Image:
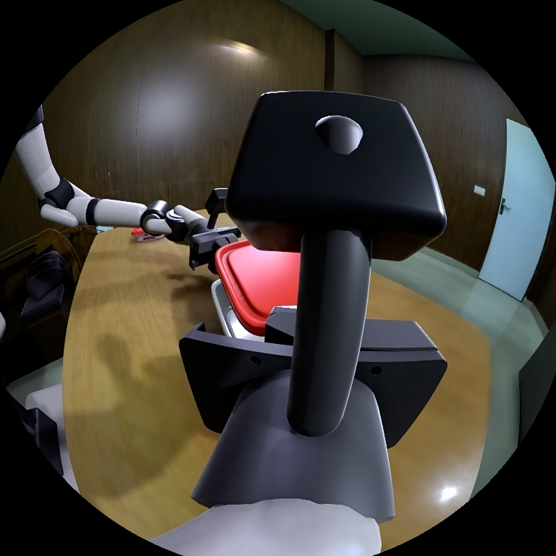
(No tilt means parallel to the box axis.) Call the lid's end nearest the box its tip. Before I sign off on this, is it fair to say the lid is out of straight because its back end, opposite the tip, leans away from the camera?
No
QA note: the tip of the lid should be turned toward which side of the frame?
Left
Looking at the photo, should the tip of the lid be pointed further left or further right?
It should be pointed further left.
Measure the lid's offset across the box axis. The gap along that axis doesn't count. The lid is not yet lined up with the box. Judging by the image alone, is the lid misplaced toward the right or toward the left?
Toward the right
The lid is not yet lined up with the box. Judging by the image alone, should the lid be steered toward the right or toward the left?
Toward the left
